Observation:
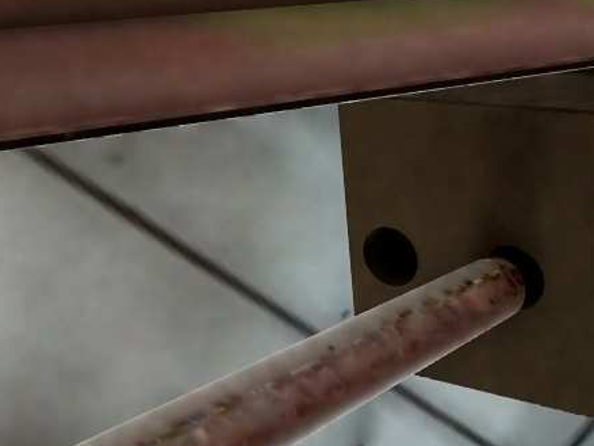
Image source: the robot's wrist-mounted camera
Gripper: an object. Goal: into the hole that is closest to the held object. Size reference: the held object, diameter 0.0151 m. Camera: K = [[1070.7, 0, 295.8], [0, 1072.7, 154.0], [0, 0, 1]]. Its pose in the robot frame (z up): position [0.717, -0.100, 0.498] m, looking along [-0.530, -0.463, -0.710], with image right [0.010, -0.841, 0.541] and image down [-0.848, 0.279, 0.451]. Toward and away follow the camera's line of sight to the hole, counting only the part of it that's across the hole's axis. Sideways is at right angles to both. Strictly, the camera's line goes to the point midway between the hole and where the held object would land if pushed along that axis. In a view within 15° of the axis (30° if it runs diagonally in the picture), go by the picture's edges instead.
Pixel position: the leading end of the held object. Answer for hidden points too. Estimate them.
(496,287)
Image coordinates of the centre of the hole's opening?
(511,278)
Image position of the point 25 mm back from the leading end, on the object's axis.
(449,311)
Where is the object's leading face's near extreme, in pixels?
(518,268)
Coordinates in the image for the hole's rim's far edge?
(490,296)
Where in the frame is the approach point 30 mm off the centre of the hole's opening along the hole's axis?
(453,328)
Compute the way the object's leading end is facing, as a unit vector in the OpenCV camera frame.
[0.56, -0.12, 0.82]
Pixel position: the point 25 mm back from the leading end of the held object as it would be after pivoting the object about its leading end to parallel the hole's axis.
(447,329)
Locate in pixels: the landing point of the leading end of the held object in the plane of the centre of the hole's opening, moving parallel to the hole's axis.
(501,283)
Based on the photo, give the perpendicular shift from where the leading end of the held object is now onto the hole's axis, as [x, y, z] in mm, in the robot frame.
[2.4, -1.2, 2.1]
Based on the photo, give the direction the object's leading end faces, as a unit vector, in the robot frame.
[-0.33, -0.89, -0.33]
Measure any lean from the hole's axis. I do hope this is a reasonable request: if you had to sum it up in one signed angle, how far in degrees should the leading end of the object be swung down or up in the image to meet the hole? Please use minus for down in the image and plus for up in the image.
+5.9°
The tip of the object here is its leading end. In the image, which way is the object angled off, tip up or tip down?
Tip down
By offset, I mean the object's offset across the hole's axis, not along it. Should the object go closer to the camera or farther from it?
Closer
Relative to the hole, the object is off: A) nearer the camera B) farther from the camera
B
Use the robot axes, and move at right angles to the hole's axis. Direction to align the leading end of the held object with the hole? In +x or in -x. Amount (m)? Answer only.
0.002 m +x
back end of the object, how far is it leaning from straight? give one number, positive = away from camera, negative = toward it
-7.9°
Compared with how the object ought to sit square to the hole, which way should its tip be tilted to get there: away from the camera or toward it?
Toward it
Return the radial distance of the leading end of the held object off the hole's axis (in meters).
0.003
